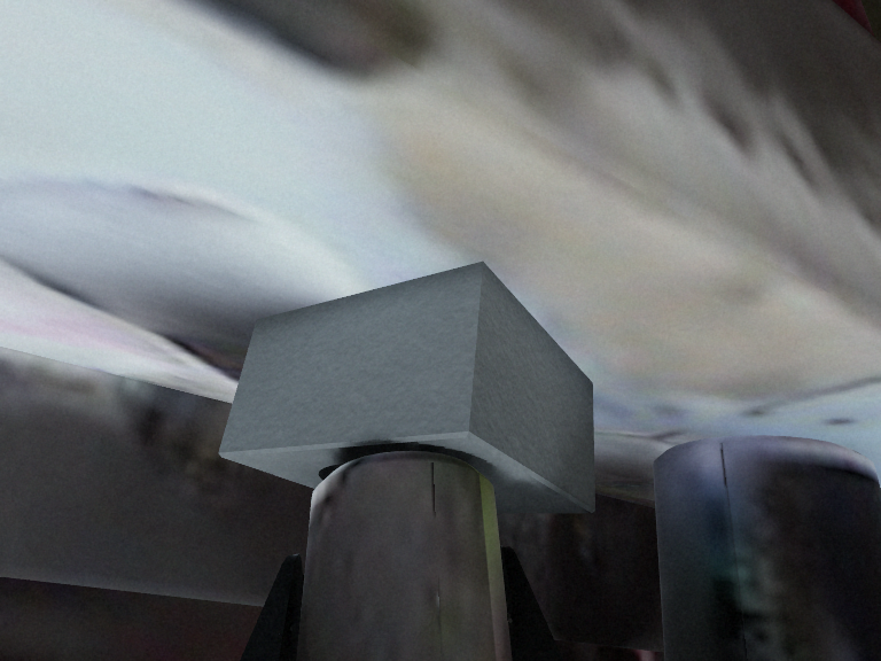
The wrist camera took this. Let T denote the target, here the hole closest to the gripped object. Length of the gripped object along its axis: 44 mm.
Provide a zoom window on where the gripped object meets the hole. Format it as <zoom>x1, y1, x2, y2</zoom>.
<zoom>170, 181, 650, 661</zoom>
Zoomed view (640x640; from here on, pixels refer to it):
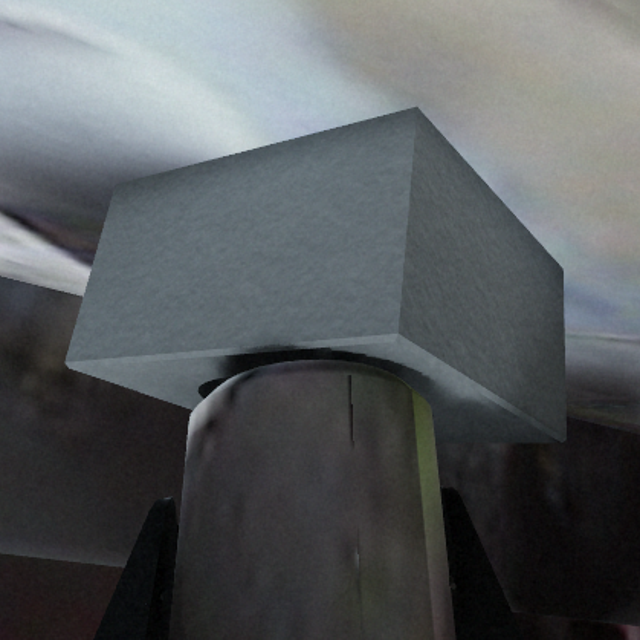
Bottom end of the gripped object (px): [311, 401]
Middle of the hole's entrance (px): [314, 406]
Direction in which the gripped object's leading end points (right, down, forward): [-0.04, -0.80, 0.60]
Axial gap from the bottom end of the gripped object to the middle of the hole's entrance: 3 mm
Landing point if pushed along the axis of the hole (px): [314, 375]
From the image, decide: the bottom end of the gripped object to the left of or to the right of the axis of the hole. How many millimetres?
Left, 1 mm
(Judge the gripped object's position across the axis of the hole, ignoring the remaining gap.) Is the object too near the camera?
Yes
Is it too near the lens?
Yes
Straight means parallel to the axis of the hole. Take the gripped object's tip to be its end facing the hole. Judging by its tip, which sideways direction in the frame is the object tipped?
Left
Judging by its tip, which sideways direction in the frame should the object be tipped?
Right
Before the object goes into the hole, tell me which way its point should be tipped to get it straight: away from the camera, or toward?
Toward
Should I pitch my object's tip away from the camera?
No.
